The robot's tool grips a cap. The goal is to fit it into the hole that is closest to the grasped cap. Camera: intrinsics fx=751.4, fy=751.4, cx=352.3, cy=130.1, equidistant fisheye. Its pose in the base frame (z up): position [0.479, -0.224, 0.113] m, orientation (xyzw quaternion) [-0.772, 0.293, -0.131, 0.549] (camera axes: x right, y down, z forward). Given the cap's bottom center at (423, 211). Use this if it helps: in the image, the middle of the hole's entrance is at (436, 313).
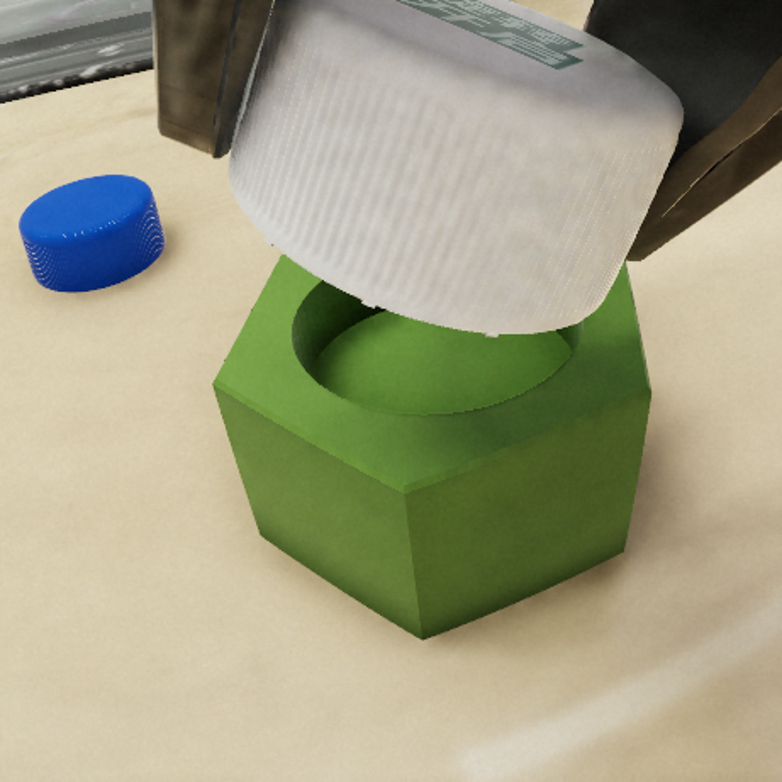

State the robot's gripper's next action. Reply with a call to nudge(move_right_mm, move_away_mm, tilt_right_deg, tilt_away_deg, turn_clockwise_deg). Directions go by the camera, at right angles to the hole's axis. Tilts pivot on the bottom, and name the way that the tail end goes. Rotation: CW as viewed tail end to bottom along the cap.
nudge(0.4, 15.8, -23, -1, 0)
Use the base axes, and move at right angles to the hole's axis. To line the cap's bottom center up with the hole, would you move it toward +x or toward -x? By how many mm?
10.4 mm +x
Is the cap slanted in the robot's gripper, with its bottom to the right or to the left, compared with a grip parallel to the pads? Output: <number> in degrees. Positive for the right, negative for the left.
1
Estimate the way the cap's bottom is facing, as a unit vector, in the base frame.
[-0.31, 0.24, -0.92]
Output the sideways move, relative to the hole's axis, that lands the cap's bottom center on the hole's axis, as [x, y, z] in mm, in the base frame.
[10.4, 11.9, 0.0]
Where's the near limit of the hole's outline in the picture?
(444, 414)
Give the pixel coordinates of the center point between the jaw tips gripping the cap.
(445, 214)
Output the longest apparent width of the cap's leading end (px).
399
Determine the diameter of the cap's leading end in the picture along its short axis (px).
177
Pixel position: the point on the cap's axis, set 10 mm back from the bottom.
(466, 90)
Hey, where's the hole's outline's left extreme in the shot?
(292, 324)
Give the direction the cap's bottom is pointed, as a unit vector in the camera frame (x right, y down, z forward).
[-0.27, 0.89, 0.36]
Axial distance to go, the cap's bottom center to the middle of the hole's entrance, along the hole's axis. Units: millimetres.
21.1 mm
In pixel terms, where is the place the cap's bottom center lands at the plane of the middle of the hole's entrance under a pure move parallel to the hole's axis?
(440, 414)
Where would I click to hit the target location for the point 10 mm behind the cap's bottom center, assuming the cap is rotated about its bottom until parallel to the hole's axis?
(411, 85)
